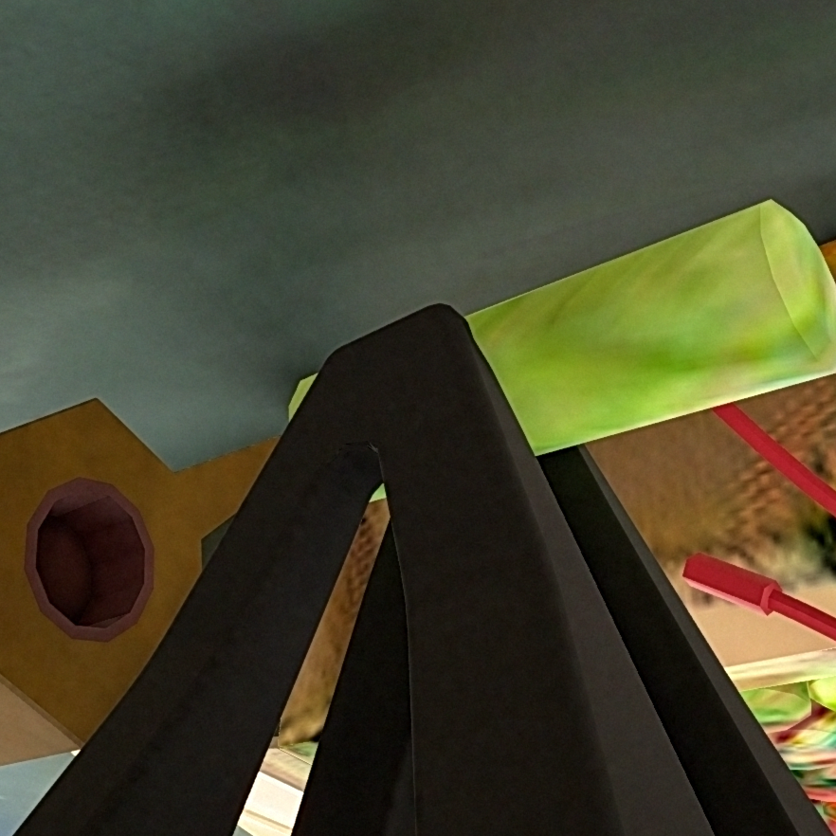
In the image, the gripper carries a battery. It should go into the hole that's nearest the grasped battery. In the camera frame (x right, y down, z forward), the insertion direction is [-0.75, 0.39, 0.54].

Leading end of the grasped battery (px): (328,440)
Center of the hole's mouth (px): (92,557)
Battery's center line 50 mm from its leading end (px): (815,279)
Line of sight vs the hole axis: 39 degrees
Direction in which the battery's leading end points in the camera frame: [-0.74, 0.36, 0.57]
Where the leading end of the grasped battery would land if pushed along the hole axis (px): (127,517)
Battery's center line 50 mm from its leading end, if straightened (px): (810,256)
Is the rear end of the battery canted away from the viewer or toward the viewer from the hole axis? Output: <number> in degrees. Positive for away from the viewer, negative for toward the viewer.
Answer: -2
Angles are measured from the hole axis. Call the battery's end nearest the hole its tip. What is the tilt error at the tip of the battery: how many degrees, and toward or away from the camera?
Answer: 2° away from the camera
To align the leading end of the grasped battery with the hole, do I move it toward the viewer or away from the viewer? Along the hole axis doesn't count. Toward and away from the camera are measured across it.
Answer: Toward
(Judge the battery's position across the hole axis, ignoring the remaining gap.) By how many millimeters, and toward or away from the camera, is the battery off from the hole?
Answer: 6.6 mm away from the camera.
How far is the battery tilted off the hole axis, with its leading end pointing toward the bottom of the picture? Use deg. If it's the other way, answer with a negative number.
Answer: -2
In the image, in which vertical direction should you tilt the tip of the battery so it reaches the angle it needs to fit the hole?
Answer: Down
